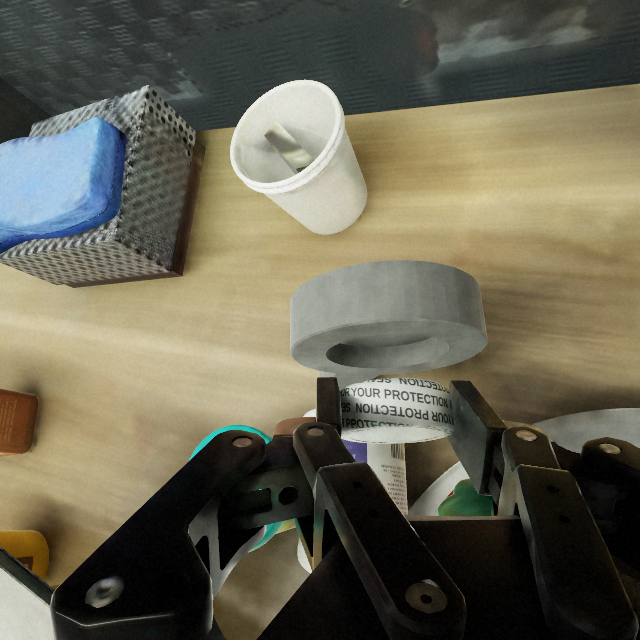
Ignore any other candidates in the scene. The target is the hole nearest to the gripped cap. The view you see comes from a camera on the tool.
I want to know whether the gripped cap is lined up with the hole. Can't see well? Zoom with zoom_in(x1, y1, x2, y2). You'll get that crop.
zoom_in(300, 250, 560, 510)
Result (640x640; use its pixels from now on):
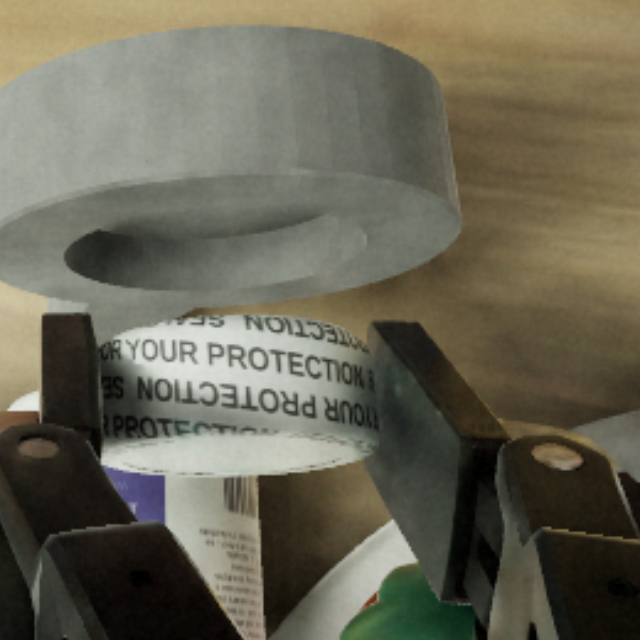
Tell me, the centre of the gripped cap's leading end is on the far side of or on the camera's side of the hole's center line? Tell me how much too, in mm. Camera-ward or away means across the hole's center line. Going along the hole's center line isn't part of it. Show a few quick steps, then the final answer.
Leading end at x=226, y=348, hole at x=213, y=254
Gap along the axis ≈ 15.8 mm
Pushed straight in, it lands at x=218, y=242
Its miss has a component of 11.3 px towards the camera
Scale that way ≈ 1.84 px/mm
Offset = 11.3 / 1.84 = 6.1 mm
Answer: 6.1 mm to the camera's side
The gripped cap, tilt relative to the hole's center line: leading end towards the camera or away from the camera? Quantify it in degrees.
3° away
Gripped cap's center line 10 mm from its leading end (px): x=231, y=418
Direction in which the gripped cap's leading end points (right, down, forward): [-0.01, -0.92, 0.39]
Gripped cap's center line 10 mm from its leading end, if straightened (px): x=231, y=419
